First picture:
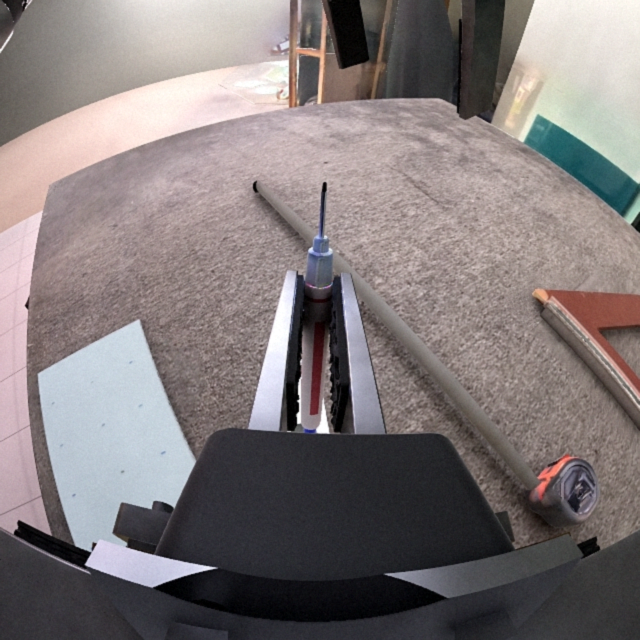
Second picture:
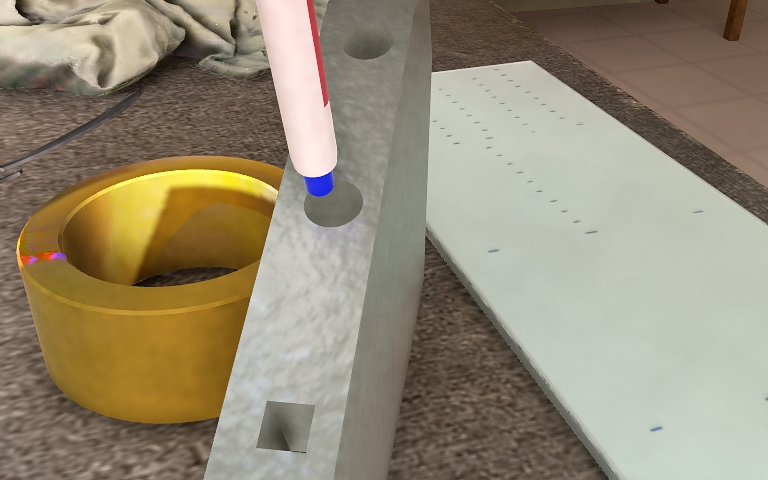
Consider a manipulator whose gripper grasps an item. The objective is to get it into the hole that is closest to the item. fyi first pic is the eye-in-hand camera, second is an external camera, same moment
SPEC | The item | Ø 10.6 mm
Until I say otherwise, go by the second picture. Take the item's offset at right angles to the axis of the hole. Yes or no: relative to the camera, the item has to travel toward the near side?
Yes
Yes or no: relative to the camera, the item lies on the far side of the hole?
Yes
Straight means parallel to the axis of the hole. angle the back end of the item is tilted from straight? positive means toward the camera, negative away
-5°
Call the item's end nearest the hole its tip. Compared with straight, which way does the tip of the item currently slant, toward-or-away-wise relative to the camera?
Toward the camera
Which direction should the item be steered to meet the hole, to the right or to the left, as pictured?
It should be steered to the right.
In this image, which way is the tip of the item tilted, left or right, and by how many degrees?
Left, 2 degrees
